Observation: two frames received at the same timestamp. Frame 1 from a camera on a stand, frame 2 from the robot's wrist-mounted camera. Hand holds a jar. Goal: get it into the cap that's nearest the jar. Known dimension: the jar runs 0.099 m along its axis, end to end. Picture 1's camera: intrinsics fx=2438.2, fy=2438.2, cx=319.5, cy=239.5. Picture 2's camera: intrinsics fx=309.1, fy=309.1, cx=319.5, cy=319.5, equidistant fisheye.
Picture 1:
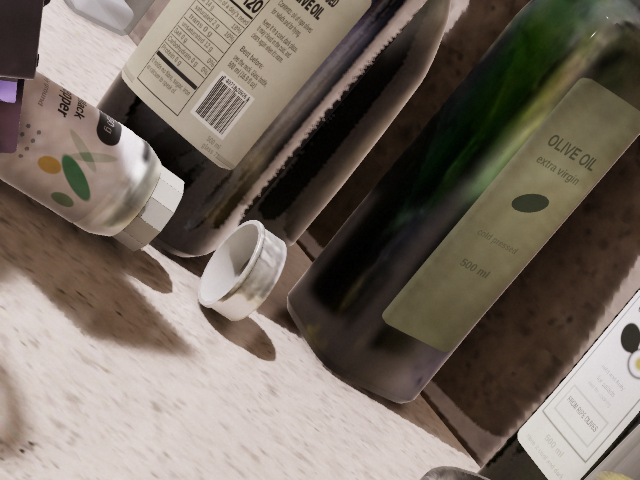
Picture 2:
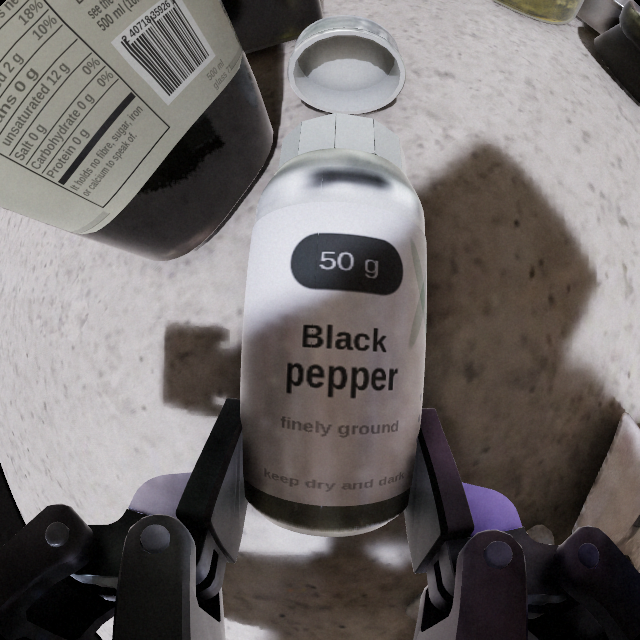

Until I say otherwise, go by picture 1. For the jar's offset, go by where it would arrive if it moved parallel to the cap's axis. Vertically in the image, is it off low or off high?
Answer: Low
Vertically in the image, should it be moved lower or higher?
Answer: Higher
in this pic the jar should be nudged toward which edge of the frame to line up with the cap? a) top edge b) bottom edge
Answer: a
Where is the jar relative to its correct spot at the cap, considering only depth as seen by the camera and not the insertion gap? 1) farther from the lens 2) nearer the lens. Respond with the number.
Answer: 1
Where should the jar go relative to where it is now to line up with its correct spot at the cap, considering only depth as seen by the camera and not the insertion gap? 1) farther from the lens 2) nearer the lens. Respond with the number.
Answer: 2
